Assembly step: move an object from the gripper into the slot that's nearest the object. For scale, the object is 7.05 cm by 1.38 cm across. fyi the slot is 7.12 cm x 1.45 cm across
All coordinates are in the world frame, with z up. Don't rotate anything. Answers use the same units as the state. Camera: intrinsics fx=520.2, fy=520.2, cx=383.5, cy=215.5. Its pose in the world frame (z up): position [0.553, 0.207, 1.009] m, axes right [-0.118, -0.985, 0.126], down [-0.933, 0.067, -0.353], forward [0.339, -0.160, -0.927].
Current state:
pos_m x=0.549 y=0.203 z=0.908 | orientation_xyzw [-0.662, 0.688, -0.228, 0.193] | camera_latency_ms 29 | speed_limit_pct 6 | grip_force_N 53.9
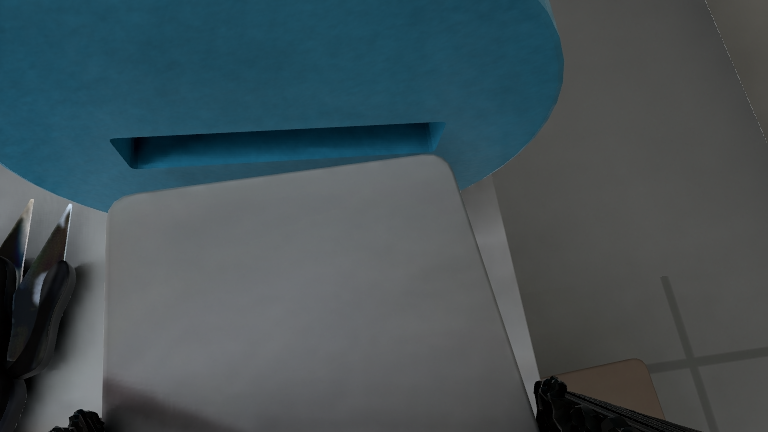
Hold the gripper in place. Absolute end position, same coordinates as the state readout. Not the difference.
x=0.549 y=0.203 z=0.908
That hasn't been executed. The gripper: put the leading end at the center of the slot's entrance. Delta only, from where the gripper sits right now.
x=0.010 y=0.000 z=0.000
